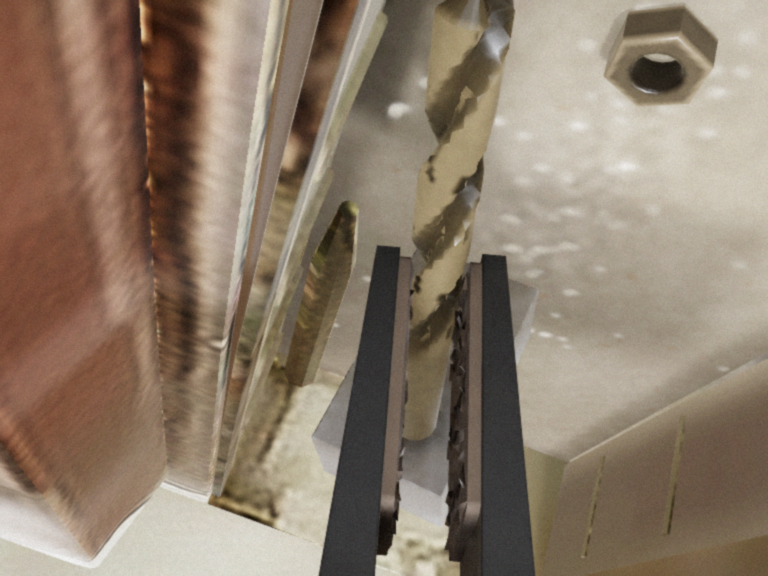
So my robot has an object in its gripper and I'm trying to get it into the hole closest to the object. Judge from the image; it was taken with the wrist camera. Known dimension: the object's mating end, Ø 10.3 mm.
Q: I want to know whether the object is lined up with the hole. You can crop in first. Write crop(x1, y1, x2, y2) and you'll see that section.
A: crop(300, 310, 490, 500)
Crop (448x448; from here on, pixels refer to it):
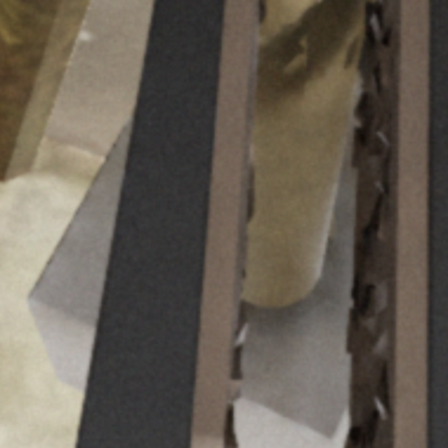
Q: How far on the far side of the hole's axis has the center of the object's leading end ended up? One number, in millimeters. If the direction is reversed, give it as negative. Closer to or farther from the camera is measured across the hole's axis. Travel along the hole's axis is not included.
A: -6.7
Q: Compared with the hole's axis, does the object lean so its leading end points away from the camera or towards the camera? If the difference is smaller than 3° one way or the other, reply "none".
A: Towards
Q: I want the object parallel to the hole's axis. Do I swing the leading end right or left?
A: Right
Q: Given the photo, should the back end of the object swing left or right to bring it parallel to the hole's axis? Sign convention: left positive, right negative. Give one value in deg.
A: 6.0
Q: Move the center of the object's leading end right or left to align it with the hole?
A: Right
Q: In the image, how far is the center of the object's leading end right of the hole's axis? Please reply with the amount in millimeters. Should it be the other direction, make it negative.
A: -1.6
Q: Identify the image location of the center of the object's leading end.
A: (269, 264)
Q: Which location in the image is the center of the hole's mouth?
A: (282, 221)
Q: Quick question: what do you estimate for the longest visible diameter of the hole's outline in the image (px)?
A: 104
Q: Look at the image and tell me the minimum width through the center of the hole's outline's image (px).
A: 97
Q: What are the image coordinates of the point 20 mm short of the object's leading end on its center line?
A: (284, 165)
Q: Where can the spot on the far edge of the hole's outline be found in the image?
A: (278, 172)
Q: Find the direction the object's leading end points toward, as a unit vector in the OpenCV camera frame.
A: [-0.04, 0.59, 0.81]
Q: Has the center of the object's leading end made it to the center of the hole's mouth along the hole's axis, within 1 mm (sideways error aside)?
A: No
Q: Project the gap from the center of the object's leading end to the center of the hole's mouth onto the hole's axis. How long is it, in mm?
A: 5.4 mm
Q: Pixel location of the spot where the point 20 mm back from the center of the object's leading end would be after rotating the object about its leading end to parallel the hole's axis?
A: (263, 187)
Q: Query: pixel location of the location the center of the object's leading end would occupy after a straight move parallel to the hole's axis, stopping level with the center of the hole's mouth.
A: (271, 282)
